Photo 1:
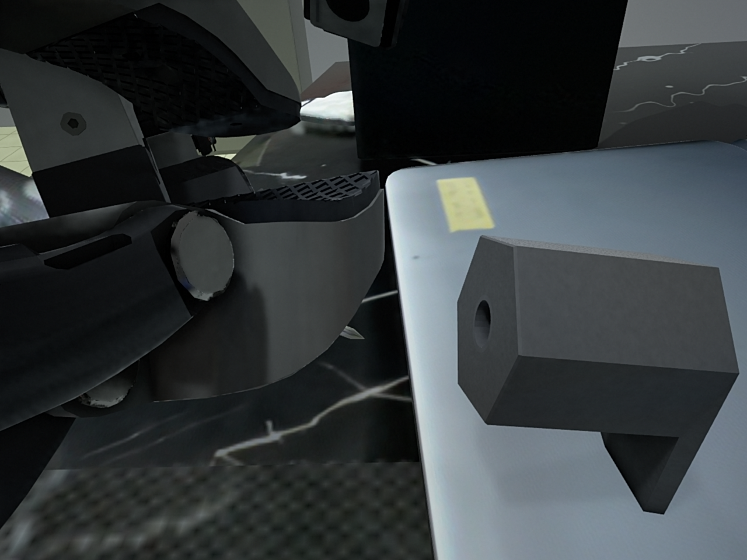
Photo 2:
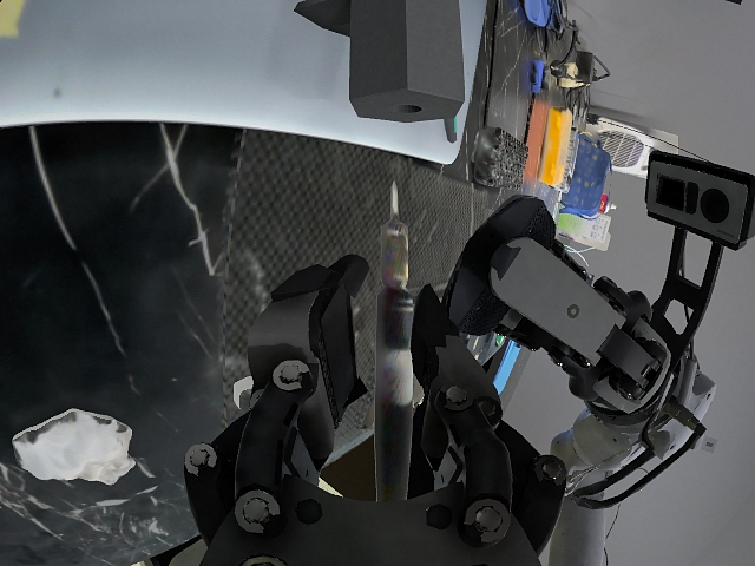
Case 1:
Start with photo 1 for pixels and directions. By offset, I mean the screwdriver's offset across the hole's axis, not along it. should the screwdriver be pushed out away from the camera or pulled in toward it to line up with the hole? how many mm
pulled in toward the camera, 3.5 mm
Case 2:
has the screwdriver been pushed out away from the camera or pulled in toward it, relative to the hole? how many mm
pushed out away from the camera, 3.5 mm
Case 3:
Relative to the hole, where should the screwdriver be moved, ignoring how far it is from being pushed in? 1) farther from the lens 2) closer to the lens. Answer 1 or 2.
2
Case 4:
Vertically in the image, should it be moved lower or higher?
Higher
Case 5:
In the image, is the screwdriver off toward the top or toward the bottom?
Bottom
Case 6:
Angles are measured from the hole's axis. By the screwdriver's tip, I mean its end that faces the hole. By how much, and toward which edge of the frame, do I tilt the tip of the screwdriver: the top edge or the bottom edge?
16° toward the top edge
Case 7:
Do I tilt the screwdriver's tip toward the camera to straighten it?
No.
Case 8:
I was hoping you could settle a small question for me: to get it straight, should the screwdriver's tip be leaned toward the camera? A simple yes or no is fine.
No
